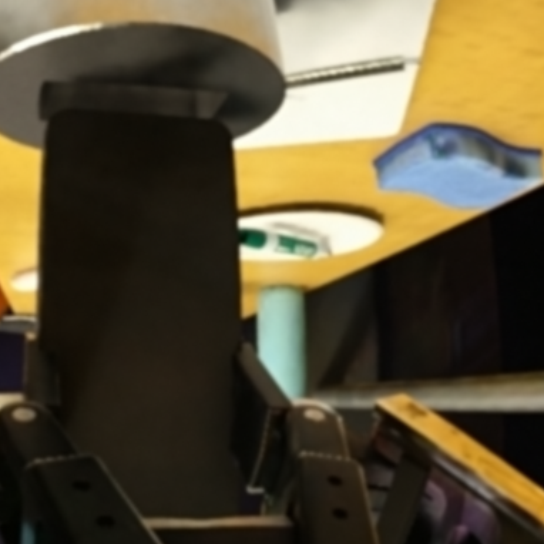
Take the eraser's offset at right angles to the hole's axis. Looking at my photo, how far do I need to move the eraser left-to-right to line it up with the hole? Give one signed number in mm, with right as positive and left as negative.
-1.1 mm
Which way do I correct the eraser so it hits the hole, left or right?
left
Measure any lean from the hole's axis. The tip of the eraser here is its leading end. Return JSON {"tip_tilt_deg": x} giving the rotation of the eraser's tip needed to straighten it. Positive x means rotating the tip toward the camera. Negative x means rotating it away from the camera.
{"tip_tilt_deg": 2}
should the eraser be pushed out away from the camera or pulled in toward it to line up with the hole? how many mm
pushed out away from the camera, 6.2 mm
